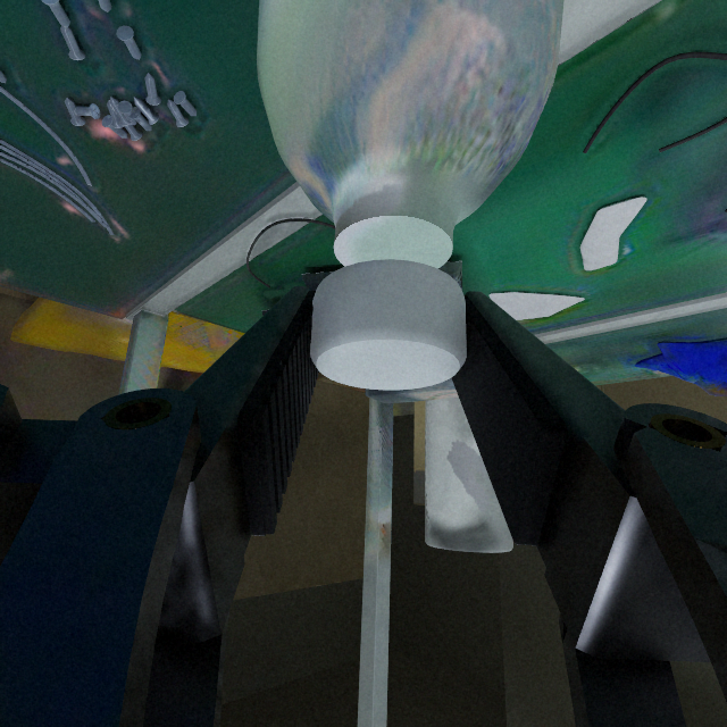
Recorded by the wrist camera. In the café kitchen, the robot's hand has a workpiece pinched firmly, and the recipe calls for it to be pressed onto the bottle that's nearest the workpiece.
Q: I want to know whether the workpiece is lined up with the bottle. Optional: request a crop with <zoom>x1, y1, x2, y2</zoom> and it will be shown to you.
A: <zoom>200, 130, 480, 410</zoom>
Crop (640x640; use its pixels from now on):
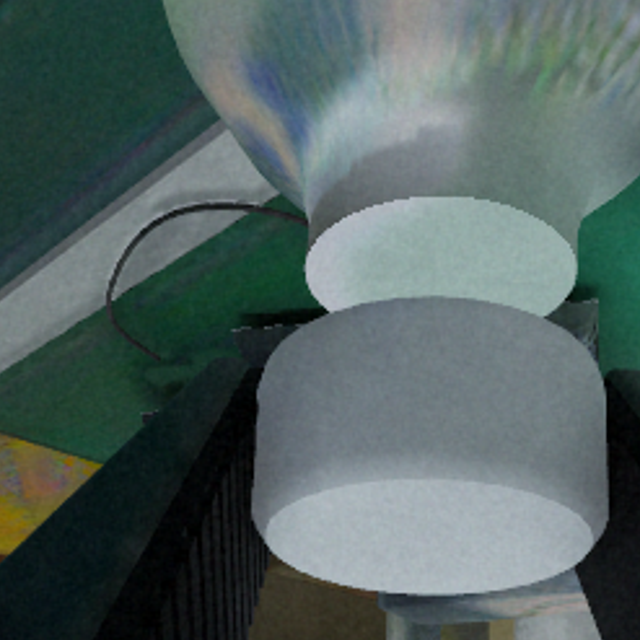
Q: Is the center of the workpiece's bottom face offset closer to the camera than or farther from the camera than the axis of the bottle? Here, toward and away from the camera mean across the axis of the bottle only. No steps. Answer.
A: closer
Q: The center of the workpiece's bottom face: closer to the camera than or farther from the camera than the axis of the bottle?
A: closer
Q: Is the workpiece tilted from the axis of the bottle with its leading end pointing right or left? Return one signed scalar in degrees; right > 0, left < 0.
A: -0.5
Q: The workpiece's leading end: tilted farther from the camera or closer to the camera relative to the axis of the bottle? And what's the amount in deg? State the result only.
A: farther, 4.8 degrees
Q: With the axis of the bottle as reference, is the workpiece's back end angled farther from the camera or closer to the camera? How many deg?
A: closer, 4.8 degrees
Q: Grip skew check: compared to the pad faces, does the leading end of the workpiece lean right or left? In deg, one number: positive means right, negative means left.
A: 0.1
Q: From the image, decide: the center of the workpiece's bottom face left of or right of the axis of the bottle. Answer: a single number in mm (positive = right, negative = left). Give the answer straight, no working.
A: -0.8
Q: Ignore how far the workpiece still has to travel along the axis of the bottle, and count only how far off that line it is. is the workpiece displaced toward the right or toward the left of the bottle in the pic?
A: toward the left
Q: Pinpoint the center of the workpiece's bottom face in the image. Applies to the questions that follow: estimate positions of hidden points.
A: (429, 394)
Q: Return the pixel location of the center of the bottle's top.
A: (439, 279)
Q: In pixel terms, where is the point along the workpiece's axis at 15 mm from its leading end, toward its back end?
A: (427, 527)
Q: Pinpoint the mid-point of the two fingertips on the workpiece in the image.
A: (423, 456)
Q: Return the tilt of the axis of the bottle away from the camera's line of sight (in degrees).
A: 58.7 degrees
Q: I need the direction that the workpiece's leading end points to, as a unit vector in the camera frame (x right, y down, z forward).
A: [0.03, -0.93, 0.36]
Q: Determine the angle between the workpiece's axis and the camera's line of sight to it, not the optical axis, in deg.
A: 60.6 degrees
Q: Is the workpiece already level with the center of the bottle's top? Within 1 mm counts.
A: no
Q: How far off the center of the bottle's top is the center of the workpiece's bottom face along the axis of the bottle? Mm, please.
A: 14.9 mm
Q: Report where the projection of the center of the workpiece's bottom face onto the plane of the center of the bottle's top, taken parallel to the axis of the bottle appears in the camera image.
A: (432, 269)
